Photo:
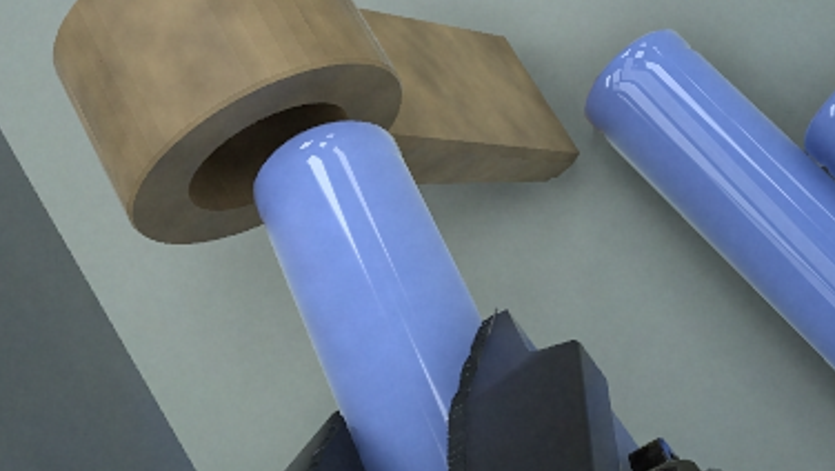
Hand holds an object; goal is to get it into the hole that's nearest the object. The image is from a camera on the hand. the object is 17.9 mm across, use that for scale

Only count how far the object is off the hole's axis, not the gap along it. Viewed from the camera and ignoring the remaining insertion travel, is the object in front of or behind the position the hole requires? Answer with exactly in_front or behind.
in_front

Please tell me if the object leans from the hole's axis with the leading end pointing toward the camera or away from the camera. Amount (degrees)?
Away, 14°

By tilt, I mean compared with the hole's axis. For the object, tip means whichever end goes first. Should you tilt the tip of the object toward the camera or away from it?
toward

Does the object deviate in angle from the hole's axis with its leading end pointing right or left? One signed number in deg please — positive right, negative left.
+4

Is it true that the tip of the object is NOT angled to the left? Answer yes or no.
yes
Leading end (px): (323, 168)
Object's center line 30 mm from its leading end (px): (415, 374)
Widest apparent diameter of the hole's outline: 179 px
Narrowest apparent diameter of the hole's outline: 73 px
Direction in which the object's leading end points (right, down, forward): [-0.31, -0.72, 0.62]
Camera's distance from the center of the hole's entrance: 20.3 cm
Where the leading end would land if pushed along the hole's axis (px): (301, 129)
